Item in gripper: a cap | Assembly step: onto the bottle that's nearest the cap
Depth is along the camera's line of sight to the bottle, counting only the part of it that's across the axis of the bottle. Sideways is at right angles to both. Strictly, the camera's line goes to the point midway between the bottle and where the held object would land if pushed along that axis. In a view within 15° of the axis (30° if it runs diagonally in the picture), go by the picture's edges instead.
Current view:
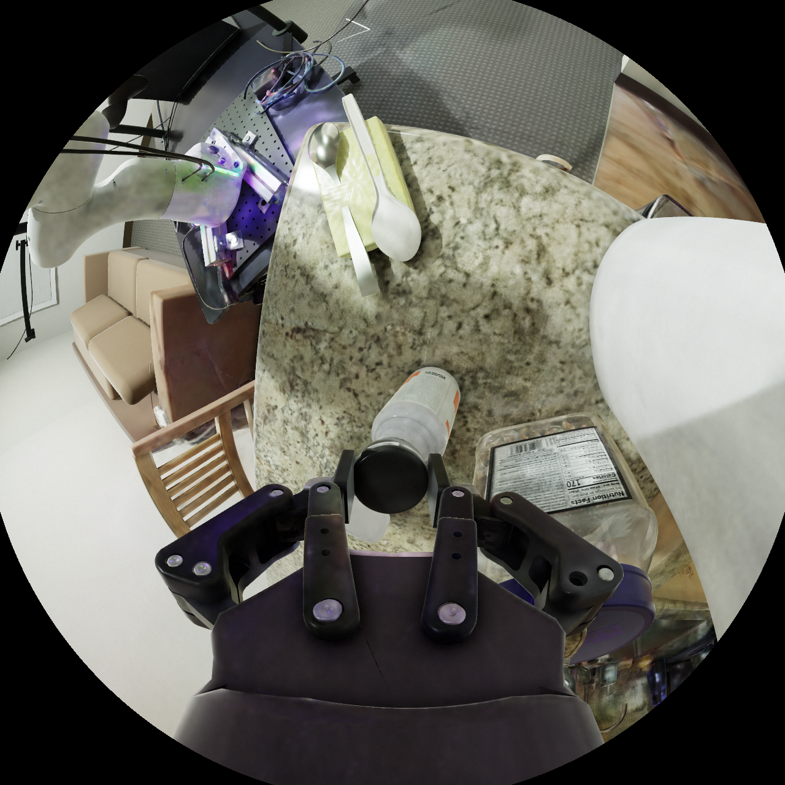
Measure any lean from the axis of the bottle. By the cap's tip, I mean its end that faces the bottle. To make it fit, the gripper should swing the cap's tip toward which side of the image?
Right
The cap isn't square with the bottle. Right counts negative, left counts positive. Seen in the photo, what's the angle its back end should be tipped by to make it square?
12°
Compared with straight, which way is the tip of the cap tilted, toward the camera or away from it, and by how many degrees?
Away from the camera, 18°
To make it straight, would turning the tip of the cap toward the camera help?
Yes
